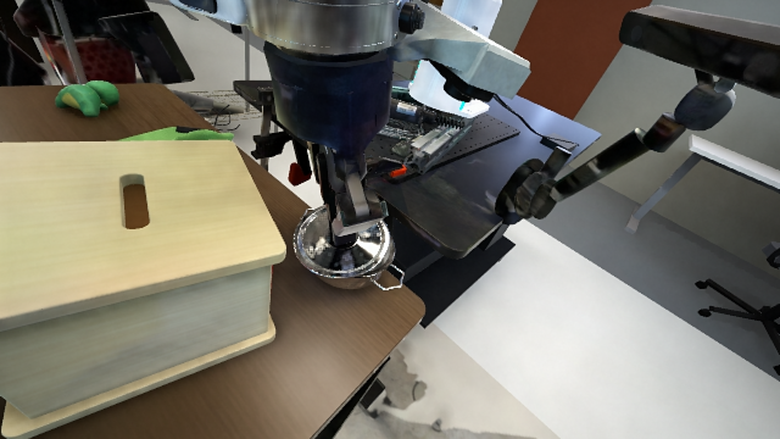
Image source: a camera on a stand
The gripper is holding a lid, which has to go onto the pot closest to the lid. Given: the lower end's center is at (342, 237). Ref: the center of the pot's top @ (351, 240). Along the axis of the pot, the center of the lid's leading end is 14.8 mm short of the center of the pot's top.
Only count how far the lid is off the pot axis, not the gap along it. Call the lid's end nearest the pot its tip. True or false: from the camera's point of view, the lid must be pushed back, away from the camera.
True
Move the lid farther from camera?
Yes
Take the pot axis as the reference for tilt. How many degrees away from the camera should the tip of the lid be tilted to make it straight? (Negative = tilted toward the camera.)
-11°
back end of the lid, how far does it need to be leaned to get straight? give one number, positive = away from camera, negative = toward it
+11°
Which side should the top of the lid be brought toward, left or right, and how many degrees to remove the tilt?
Right, 10°
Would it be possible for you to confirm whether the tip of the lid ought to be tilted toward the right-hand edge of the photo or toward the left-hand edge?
It ought to be tilted toward the left-hand edge.
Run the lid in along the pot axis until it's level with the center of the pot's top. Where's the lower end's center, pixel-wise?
(340, 247)
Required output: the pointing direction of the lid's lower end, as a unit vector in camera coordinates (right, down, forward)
[-0.08, 0.66, 0.75]
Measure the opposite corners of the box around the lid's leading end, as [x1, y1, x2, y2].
[293, 203, 389, 279]
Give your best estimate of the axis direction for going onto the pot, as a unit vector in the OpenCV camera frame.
[-0.27, 0.75, 0.60]
